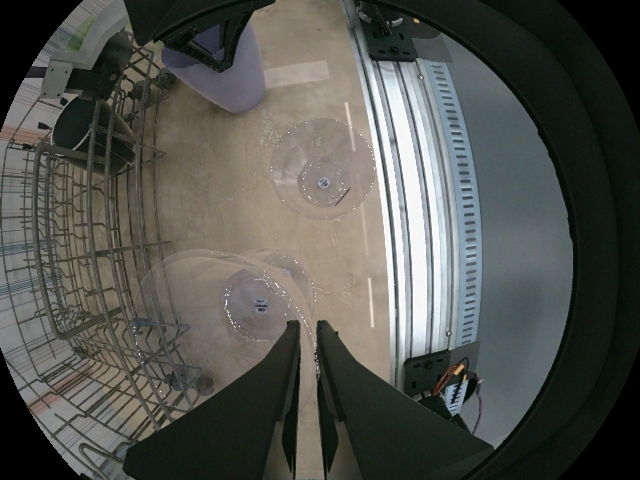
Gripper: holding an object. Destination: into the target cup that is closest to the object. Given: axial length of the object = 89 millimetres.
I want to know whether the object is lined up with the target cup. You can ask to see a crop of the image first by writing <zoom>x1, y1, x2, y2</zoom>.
<zoom>130, 190, 410, 470</zoom>
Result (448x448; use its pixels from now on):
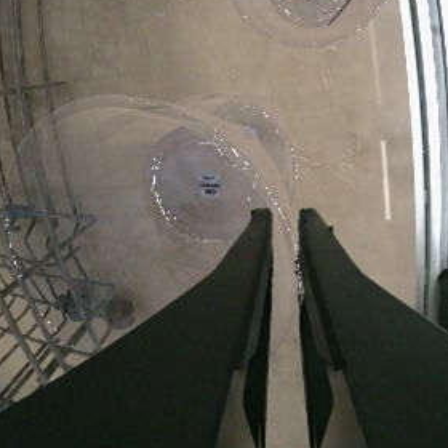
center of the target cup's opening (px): [217, 173]
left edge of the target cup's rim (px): [149, 168]
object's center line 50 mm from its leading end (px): [177, 219]
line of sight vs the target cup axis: 25°
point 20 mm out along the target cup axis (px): [206, 187]
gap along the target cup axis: 20.6 mm
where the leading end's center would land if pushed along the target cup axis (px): [222, 169]

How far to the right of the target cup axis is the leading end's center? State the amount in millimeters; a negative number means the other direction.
2.6

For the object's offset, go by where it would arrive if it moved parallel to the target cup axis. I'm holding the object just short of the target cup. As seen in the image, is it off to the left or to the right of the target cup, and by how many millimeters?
To the right, 2.6 mm

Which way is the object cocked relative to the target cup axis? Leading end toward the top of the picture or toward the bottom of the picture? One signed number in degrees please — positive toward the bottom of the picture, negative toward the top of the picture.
7

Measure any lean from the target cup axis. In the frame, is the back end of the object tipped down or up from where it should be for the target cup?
up

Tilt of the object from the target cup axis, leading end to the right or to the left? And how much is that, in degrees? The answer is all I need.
left, 3°

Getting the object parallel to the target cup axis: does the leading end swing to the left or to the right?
right

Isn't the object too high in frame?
Yes

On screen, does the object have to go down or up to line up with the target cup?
Down
